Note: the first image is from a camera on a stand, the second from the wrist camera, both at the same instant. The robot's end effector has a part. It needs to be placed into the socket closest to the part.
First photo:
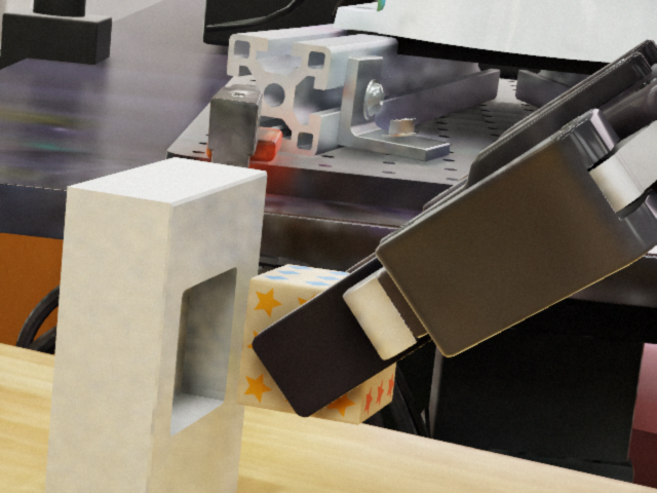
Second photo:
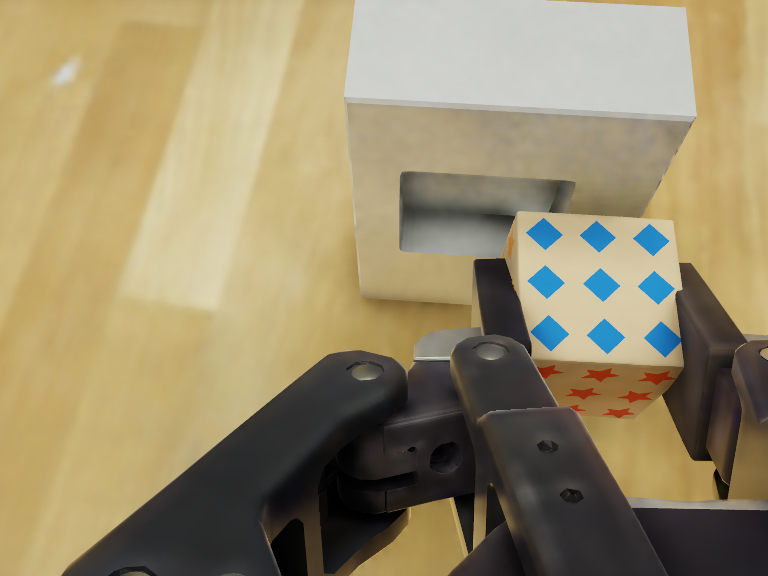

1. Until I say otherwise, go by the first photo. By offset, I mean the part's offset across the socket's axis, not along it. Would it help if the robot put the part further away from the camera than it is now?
No
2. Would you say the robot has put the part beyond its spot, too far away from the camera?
Yes
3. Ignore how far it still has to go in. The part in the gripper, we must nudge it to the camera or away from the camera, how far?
To the camera, 18.5 mm.
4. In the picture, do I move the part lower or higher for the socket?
Move it lower in the picture.
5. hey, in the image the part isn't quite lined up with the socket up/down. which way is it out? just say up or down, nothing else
up
